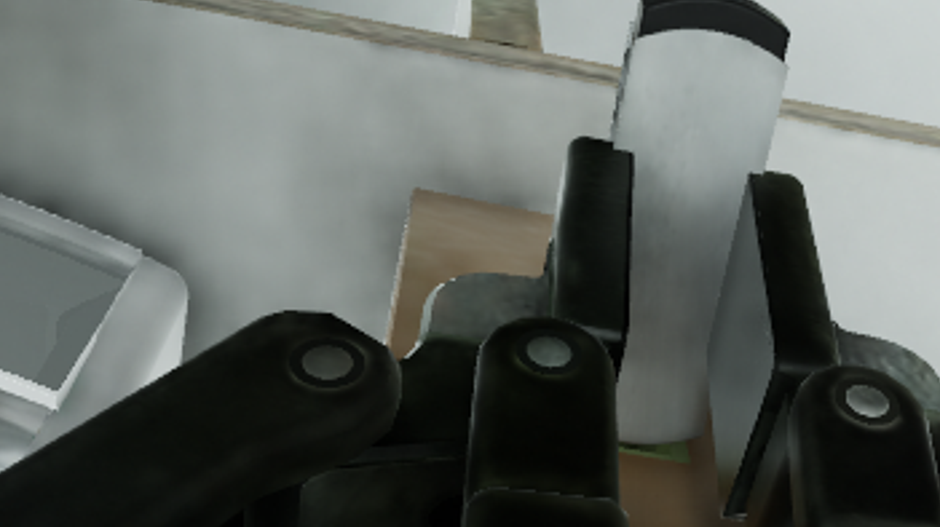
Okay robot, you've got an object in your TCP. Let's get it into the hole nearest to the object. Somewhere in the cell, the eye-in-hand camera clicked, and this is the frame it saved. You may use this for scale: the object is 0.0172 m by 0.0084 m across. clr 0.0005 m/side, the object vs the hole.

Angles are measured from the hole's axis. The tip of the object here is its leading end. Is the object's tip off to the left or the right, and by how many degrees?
The right, 3°

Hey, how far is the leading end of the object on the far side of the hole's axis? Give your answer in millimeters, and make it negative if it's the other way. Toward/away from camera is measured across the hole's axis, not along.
-2.1

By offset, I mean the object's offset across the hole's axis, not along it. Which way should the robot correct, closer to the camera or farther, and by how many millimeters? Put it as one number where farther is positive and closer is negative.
+2.1 mm

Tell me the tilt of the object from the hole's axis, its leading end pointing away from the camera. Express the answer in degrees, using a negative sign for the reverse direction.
0

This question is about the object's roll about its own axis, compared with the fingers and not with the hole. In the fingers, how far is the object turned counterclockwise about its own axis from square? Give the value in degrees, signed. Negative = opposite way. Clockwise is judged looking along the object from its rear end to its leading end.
1

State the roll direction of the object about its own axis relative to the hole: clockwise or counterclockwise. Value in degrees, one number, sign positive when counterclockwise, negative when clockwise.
-1

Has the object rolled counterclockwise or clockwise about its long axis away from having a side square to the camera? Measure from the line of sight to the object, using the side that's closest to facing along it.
Counterclockwise

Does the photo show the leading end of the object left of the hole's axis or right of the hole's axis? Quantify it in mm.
3.9 mm right

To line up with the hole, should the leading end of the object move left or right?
Left
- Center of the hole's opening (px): (598, 425)
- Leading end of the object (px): (627, 438)
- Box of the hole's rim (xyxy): [526, 395, 672, 456]
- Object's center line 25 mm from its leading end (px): (666, 253)
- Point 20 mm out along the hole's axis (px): (636, 283)

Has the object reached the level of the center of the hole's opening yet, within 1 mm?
Yes
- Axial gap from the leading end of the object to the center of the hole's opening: 0.4 mm
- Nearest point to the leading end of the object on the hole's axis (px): (599, 422)
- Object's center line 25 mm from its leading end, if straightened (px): (676, 256)
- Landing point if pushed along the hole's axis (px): (626, 441)
